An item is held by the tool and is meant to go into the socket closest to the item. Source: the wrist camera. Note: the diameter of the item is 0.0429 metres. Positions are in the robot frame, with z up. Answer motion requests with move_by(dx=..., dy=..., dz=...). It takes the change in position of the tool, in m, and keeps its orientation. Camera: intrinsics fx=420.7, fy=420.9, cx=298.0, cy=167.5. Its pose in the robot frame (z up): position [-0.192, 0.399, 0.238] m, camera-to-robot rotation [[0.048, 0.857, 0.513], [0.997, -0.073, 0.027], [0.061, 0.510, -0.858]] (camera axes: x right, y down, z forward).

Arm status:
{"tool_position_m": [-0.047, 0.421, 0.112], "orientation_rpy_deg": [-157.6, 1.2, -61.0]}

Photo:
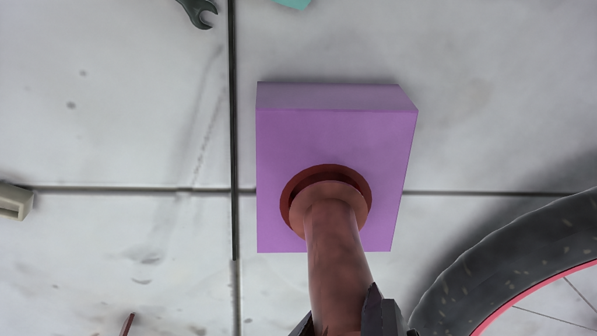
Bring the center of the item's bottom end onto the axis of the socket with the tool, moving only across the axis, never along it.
move_by(dx=0.003, dy=0.000, dz=0.000)
